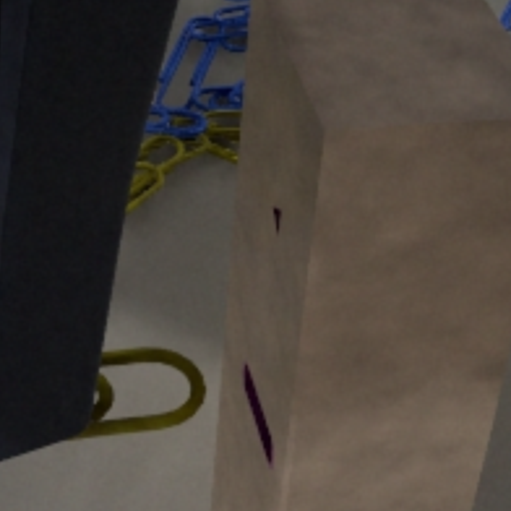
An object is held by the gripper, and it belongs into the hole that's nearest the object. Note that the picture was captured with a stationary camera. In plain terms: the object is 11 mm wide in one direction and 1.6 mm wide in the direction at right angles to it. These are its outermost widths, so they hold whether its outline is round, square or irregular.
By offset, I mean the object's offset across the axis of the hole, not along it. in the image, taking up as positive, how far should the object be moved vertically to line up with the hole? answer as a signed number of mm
-3.6 mm
